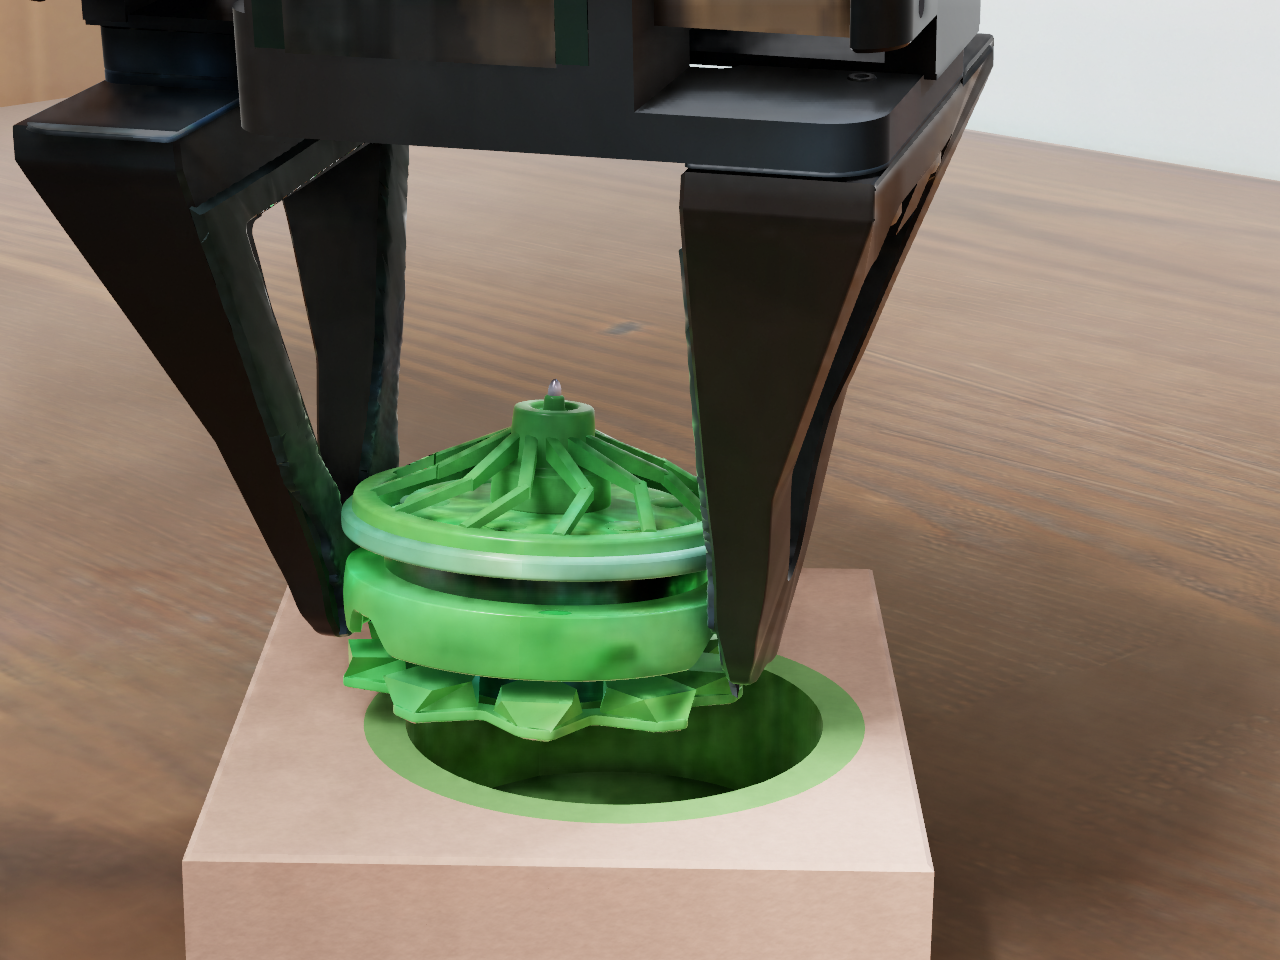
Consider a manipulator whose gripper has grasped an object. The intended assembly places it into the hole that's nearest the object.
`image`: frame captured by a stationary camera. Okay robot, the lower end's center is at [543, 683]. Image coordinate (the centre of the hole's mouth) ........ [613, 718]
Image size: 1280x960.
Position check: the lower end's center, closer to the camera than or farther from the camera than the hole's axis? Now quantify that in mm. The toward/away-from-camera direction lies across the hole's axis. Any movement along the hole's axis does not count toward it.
2 mm farther
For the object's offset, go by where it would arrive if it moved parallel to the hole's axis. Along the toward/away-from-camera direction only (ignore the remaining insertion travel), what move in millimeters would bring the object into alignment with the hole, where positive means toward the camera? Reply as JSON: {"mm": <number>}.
{"mm": 2}
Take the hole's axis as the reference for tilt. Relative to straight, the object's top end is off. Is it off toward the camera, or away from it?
away
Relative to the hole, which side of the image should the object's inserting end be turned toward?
Right
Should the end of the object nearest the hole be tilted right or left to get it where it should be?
right
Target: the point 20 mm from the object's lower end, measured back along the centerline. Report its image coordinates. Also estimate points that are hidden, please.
[549, 527]
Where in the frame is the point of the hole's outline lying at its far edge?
[611, 642]
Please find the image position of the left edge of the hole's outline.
[403, 717]
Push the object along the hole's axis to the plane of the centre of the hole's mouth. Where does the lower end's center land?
[543, 710]
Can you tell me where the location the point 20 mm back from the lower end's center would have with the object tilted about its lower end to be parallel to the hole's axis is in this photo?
[543, 531]
